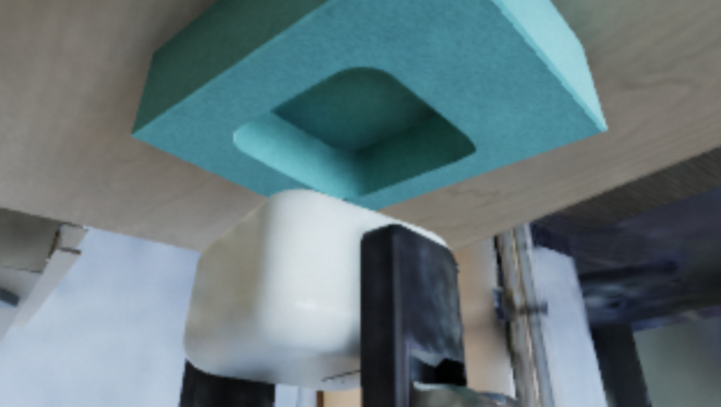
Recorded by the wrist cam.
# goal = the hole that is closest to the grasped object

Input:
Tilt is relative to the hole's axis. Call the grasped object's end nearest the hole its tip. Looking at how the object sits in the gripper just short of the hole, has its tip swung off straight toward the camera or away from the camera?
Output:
Its tip has swung 1.9° away from the camera.

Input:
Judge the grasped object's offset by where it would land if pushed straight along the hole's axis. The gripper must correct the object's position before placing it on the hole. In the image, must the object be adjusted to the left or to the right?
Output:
To the right

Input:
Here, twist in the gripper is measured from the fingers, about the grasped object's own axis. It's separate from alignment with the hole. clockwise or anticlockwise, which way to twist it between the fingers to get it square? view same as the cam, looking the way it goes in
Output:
clockwise

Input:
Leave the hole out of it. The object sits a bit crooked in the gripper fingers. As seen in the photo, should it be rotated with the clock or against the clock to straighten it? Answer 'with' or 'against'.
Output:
with

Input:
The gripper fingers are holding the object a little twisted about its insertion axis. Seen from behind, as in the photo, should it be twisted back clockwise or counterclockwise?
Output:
Clockwise

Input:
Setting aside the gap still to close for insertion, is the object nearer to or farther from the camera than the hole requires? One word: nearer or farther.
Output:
nearer

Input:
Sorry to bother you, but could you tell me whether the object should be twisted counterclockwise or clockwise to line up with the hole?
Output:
Clockwise

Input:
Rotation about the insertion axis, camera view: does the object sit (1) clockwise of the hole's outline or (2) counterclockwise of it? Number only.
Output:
2
